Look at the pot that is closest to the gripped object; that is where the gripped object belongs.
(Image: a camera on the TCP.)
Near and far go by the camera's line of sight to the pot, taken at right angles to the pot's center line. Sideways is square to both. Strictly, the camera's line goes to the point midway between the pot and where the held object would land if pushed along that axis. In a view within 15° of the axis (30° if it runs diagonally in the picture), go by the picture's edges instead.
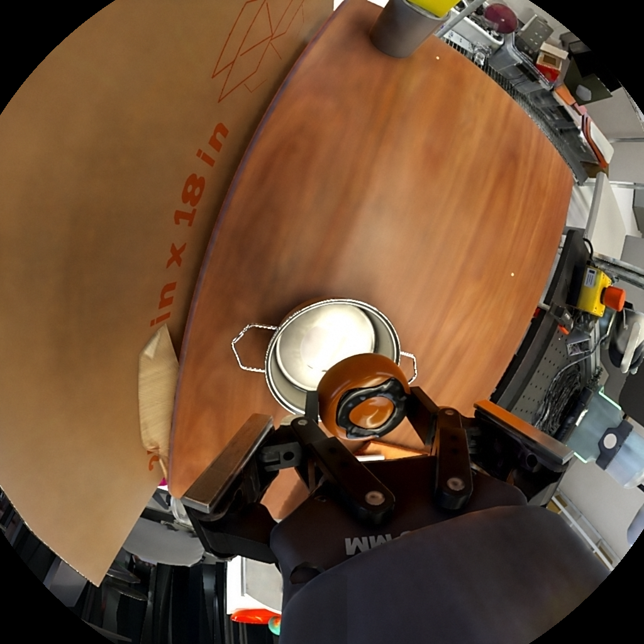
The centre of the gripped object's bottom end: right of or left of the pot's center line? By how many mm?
7.7 mm right

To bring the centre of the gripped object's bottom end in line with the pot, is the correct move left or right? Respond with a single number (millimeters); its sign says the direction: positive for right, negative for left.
-7.7

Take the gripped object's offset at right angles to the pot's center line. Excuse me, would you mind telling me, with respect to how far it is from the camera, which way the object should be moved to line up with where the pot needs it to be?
Nearer the camera

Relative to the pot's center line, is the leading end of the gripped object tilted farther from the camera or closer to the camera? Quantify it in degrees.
4 degrees closer
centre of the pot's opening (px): (335, 367)
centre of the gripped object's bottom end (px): (358, 388)
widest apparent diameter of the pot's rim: 136 px
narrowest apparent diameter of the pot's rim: 115 px
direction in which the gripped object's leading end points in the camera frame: [-0.18, -0.40, 0.90]
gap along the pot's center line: 15.7 mm
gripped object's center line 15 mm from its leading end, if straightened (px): (365, 401)
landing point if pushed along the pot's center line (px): (352, 376)
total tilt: 4 degrees
